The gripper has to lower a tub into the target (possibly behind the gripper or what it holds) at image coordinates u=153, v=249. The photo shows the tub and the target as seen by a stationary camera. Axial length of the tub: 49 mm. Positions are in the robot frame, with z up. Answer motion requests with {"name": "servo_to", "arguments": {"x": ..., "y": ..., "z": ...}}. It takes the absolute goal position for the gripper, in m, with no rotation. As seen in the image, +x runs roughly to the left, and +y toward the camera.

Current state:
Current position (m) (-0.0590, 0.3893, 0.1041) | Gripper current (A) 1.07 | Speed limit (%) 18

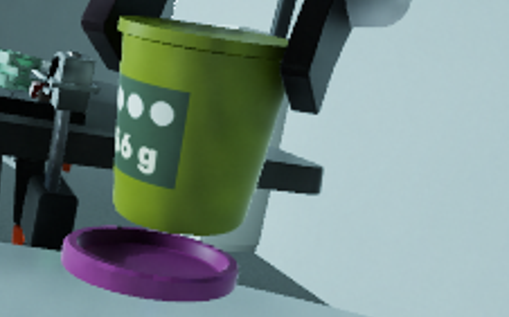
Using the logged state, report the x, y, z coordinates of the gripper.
(-0.0590, 0.3893, 0.1041)
